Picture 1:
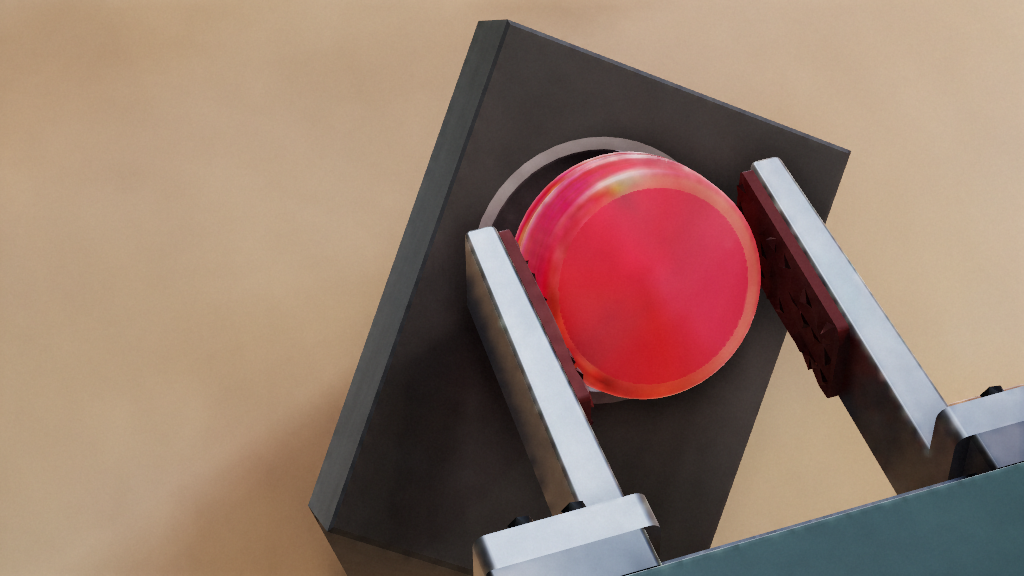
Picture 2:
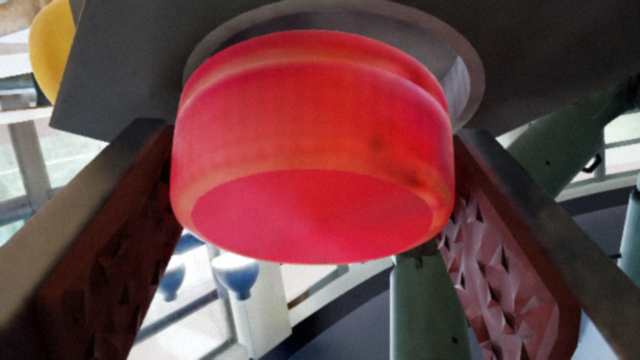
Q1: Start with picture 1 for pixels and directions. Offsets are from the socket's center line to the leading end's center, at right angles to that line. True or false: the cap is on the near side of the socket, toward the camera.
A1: False

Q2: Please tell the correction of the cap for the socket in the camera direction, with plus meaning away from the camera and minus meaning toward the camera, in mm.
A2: -2.4 mm

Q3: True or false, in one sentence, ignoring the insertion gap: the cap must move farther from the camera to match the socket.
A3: False, it must not move farther from the camera.

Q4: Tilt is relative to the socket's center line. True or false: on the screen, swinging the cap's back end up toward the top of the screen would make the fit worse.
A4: False

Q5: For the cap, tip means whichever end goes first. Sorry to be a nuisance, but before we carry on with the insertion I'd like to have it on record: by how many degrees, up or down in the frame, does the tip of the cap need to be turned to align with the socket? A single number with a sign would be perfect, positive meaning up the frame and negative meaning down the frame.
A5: -3.8°

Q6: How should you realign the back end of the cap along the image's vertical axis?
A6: Tilt it up

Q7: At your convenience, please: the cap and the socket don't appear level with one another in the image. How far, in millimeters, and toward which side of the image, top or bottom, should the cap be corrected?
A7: Toward the bottom, 1.6 mm

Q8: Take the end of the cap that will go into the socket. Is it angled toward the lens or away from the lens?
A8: Toward the lens

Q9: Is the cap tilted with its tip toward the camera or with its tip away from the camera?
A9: It's tilted 2.5° with its tip toward the camera.
